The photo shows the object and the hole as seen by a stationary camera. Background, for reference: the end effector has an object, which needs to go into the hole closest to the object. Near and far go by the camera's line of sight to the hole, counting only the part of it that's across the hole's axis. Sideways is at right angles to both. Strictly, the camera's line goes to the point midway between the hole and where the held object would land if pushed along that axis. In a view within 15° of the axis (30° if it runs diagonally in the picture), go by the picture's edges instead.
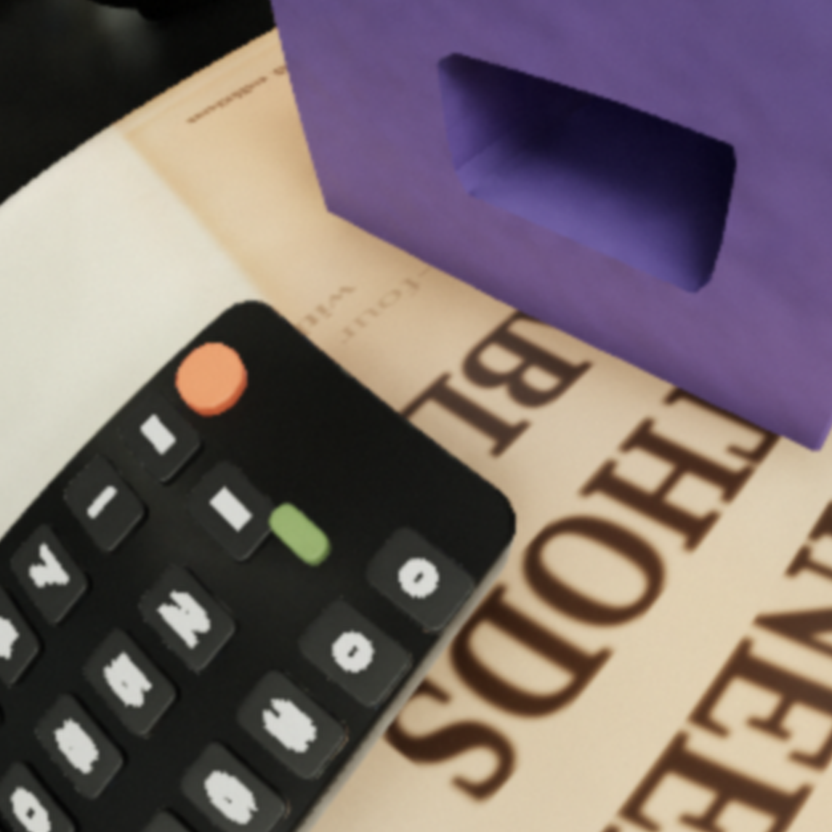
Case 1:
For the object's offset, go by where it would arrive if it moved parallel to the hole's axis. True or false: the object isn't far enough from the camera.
False

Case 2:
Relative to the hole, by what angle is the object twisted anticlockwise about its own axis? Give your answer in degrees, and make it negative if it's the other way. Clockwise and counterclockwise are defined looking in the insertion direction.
-13

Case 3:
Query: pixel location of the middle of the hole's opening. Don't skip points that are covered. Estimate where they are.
(568, 168)

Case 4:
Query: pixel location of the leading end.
(383, 427)

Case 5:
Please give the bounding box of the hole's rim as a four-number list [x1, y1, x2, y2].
[440, 55, 733, 285]

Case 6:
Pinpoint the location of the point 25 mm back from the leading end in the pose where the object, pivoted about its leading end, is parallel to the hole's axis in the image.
(228, 600)

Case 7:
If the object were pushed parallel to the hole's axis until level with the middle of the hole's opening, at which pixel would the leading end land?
(561, 248)
